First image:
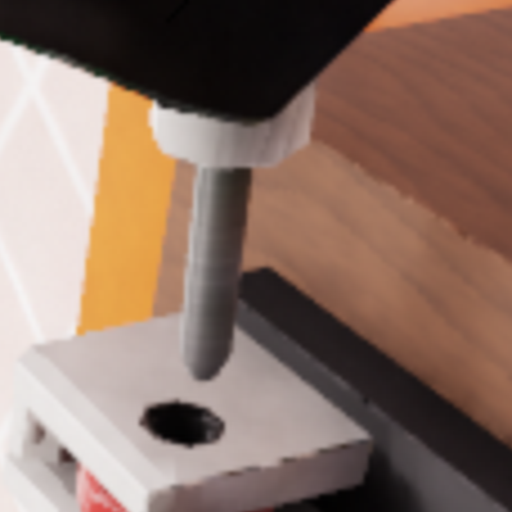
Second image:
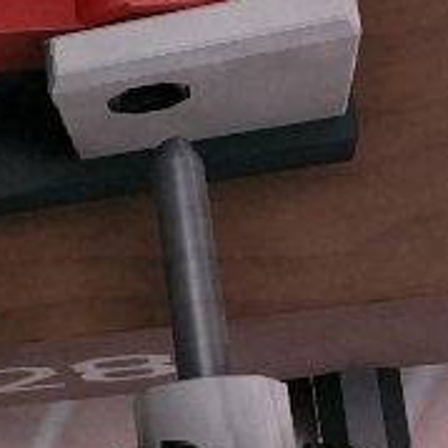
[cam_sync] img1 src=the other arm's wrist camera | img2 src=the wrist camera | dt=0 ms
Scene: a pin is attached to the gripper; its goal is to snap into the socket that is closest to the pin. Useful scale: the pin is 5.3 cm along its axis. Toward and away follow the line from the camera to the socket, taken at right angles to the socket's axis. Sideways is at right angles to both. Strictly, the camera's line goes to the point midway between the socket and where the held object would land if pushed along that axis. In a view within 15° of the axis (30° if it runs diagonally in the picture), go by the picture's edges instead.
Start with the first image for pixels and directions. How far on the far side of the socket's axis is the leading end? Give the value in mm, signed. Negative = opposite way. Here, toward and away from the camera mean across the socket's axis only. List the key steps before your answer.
The first image: leading end at (202, 376), socket at (182, 424)
The second image: leading end at (173, 140), socket at (148, 98)
Let g be the gap along the axis, d the offset away from the first image's camera, and s the offset to the right in the first image
s ≈ 1.1 mm
In the first image it looks 5.1 mm out along the axis: 0.84 g + 0.54 d = 5.1
In the second image it looks 1.9 mm across the axis (right is positive): 0.8 d - 0.6 s = 1.9
Solving: g = 4.0 mm, d = 3.2 mm
Answer: 3.2
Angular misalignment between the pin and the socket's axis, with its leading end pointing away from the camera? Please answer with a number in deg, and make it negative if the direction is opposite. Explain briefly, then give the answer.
If it were straight, the pin would be seen about 59° from end-on
It's seen about 57° from end-on
Its tail end leans 59 - 57 = 2° nearer to the camera, so its leading end points further from the camera
Answer: 2
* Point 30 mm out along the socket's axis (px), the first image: (232, 148)
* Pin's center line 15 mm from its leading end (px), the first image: (216, 243)
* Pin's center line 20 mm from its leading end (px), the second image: (198, 329)
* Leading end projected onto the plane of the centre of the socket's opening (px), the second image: (168, 104)
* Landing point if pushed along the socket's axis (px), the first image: (196, 409)
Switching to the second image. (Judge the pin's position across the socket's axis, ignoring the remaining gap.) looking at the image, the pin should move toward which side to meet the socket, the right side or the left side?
the left side
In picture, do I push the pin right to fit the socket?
No
